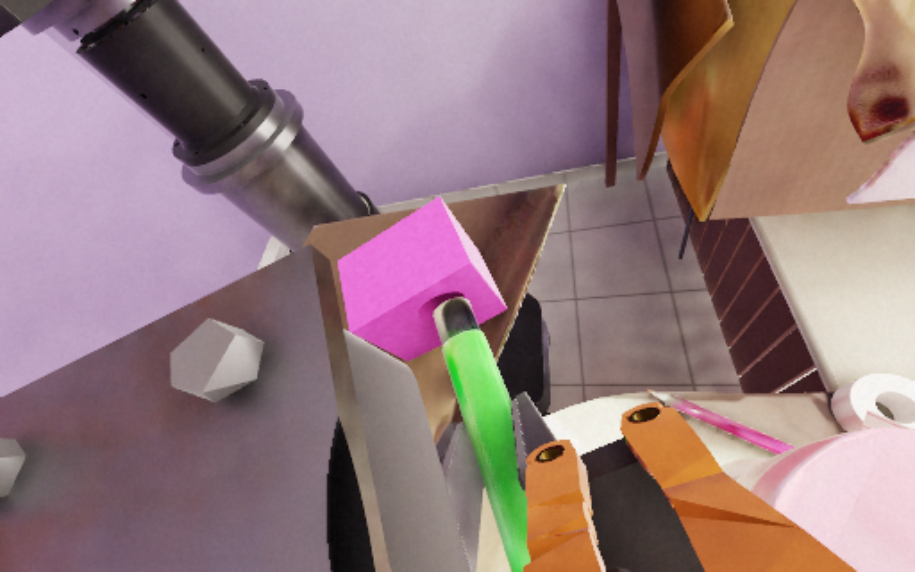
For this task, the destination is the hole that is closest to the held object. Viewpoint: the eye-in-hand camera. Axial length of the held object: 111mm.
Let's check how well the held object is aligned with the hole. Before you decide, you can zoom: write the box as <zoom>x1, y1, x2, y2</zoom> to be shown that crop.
<zoom>310, 280, 540, 510</zoom>
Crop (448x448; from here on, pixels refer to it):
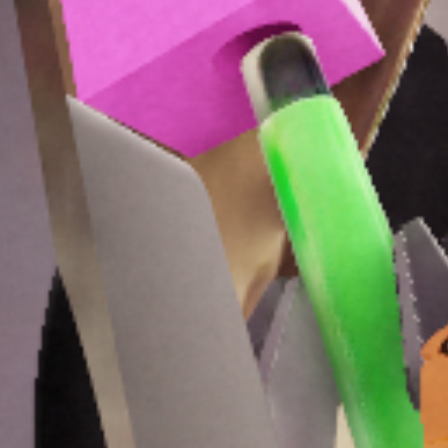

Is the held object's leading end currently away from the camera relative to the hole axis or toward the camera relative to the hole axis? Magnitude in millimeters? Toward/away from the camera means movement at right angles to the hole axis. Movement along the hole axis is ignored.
Away, 2 mm

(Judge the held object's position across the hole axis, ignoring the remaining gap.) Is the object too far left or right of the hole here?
right
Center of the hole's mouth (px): (257, 50)
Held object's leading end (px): (273, 50)
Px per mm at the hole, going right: 4.0
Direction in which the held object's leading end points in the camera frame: [-0.29, -0.75, 0.59]
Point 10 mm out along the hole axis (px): (269, 82)
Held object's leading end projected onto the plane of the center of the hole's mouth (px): (273, 48)
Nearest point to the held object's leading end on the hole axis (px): (258, 52)
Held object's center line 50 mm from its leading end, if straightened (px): (346, 237)
